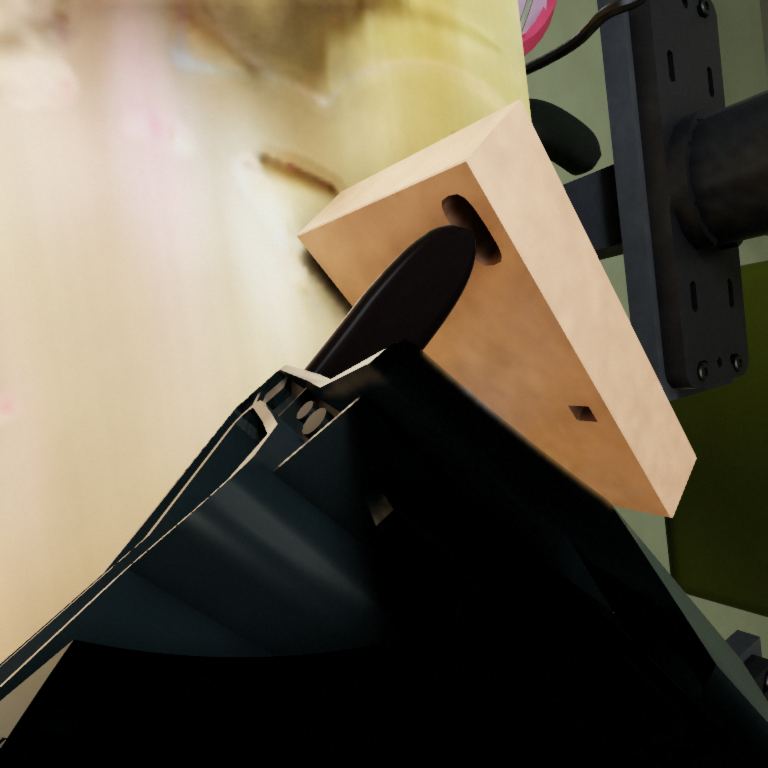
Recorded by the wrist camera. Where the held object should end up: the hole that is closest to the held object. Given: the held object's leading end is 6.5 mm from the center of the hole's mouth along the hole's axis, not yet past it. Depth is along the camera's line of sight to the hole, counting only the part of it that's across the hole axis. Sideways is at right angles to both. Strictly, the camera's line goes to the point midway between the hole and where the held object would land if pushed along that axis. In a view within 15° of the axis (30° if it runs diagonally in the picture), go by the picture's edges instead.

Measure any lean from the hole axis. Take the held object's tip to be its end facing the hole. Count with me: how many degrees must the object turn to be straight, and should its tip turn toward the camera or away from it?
8.9 degrees, away from the camera.

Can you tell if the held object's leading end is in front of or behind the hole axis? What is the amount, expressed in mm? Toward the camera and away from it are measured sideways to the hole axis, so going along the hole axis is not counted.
5.5 mm in front
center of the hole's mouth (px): (471, 231)
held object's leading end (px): (465, 233)
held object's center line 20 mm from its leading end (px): (405, 305)
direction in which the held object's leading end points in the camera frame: [0.61, -0.75, 0.26]
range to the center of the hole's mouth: 11.9 cm
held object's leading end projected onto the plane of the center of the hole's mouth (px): (481, 214)
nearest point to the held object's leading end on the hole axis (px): (456, 250)
